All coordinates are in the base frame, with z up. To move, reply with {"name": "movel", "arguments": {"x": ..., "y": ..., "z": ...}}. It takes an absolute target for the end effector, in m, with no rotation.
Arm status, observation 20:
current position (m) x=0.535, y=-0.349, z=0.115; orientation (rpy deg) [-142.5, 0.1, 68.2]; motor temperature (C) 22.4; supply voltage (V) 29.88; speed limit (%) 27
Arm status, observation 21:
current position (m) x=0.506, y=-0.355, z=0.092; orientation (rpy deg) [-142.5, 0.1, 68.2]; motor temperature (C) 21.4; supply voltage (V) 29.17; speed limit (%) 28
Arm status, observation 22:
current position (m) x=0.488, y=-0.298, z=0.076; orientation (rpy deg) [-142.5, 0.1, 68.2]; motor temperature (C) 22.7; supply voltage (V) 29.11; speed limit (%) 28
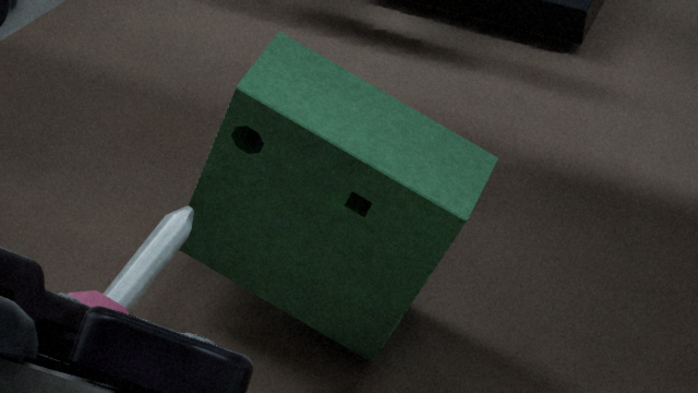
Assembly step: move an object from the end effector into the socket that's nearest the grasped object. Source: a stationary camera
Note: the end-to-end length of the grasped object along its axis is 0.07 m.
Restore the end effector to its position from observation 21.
{"name": "movel", "arguments": {"x": 0.506, "y": -0.355, "z": 0.092}}
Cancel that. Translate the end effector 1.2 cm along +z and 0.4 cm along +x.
{"name": "movel", "arguments": {"x": 0.492, "y": -0.298, "z": 0.088}}
